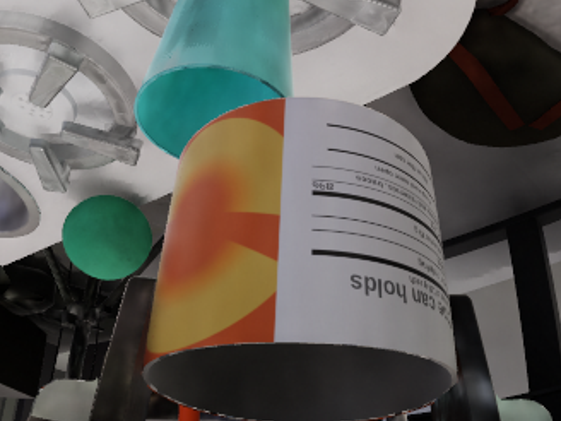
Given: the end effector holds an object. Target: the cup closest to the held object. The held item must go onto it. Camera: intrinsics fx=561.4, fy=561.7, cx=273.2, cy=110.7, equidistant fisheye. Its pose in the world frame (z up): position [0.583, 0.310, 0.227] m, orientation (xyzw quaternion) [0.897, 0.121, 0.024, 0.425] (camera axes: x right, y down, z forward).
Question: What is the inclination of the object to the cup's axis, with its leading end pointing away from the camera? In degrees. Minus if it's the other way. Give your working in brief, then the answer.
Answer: If it were straight, the object would be seen about 58° from end-on
It's seen about 54° from end-on
Its back end leans 58 - 54 = 4° nearer to the camera, so its leading end points further from the camera
=> 4
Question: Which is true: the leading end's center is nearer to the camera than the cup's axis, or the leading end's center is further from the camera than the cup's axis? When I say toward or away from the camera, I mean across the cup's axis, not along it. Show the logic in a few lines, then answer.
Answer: Leading end at (303, 183), cup at (214, 123)
Gap along the axis ≈ 23.7 mm
Pushed straight on, it lands at (306, 112)
Its miss has a component of 19.3 px nearer to the camera
Scale that way ≈ 2.17 px/mm
Offset = 19.3 / 2.17 = 8.9 mm
=> Nearer
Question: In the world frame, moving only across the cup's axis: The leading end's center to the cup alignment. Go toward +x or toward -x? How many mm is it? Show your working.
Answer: Move to the right ≈ -26.2 mm, along [0.99, 0.16, 0.00]
Move further from the camera ≈ 8.9 mm, along [0.16, -0.99, 0.00]
x: -26.2 × 0.99 + 8.9 × 0.16 = -24.5 mm
=> 24.5 mm -x
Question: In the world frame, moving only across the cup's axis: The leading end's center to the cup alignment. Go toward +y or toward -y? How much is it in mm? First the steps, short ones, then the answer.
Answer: Move to the right ≈ -26.2 mm, along [0.99, 0.16, 0.00]
Move further from the camera ≈ 8.9 mm, along [0.16, -0.99, 0.00]
y: -26.2 × 0.16 + 8.9 × -0.99 = -13.0 mm
=> 13.0 mm -y
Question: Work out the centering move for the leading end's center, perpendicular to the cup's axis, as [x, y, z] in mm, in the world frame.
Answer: [-24.4, -13.0, 0.0]
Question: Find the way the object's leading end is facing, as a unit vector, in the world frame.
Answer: [0.00, -0.07, -1.00]
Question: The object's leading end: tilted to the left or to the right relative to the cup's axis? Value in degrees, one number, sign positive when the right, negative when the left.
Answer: 0
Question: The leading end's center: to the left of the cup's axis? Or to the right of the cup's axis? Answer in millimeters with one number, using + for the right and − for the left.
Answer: 26.2
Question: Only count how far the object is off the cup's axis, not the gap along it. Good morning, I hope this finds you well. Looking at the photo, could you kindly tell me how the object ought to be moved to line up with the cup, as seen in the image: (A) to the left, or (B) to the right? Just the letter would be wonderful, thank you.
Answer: A
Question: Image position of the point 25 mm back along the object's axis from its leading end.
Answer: (302, 269)
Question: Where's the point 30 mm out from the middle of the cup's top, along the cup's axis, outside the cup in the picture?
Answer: (200, 211)
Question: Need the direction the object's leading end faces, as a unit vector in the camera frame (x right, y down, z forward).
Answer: [0.05, -0.72, 0.69]
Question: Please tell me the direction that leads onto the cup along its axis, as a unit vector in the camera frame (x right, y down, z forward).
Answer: [0.06, -0.77, 0.64]
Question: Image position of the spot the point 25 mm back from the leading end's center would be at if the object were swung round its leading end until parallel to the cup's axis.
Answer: (300, 272)
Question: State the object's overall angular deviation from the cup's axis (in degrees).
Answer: 4
